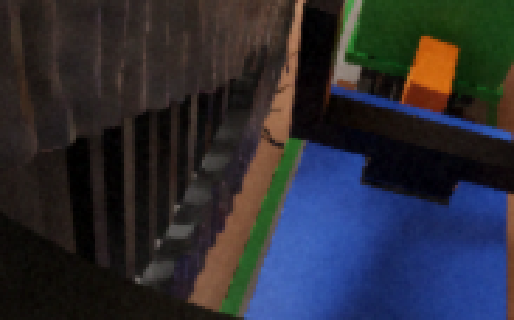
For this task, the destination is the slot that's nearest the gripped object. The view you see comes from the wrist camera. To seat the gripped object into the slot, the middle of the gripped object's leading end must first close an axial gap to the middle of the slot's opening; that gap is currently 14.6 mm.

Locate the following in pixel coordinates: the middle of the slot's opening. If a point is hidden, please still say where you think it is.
(407, 176)
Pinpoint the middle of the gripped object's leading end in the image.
(407, 178)
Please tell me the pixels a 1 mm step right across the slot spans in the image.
3.8
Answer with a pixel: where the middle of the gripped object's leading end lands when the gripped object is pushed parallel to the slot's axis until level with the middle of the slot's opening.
(393, 211)
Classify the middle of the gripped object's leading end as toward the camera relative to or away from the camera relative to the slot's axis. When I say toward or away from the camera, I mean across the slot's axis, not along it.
toward
